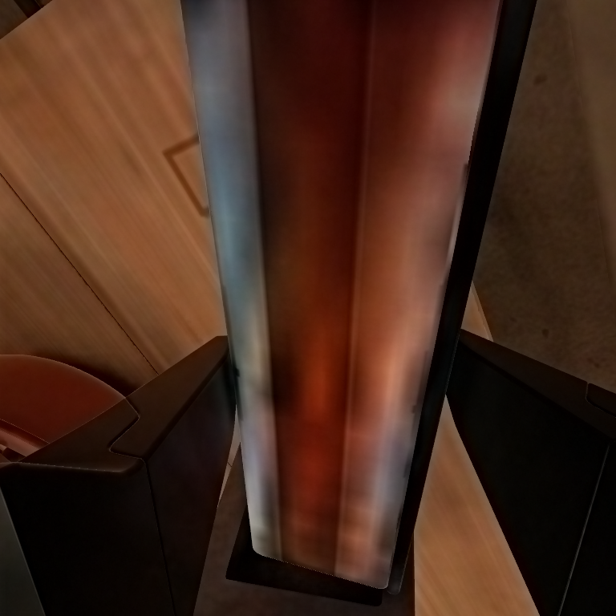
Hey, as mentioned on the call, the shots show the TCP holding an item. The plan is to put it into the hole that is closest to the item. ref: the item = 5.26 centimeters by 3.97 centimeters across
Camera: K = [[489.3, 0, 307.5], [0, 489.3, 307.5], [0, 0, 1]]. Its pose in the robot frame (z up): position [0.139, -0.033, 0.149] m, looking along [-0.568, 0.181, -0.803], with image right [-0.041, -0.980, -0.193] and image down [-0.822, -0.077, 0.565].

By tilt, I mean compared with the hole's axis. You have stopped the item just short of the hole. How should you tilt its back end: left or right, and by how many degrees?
Right, 2°

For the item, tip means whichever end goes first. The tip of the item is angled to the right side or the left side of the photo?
It is angled to the right side.

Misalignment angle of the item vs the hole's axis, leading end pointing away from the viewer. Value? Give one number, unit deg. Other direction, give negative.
1

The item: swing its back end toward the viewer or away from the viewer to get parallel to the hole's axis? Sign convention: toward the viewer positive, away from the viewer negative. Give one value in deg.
-1

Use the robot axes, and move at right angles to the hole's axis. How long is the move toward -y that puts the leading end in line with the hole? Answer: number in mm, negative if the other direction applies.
-8.5

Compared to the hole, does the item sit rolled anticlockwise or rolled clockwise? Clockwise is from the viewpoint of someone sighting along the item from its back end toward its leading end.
clockwise

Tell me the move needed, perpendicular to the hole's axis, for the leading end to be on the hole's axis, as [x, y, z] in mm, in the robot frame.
[0.6, 8.5, 0.7]

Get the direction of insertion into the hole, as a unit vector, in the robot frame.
[-1.00, 0.07, 0.00]

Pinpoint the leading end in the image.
(345,490)

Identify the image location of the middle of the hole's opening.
(316,500)

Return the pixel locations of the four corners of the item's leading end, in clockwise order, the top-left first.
(307,413), (419,438), (398,598), (253,556)

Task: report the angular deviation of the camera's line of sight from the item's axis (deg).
34

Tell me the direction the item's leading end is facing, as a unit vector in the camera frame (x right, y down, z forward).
[0.00, 0.81, 0.59]

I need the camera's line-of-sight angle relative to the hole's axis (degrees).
33

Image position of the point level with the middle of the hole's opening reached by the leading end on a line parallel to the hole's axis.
(343,503)

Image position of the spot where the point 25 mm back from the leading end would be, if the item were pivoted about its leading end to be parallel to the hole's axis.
(351,436)
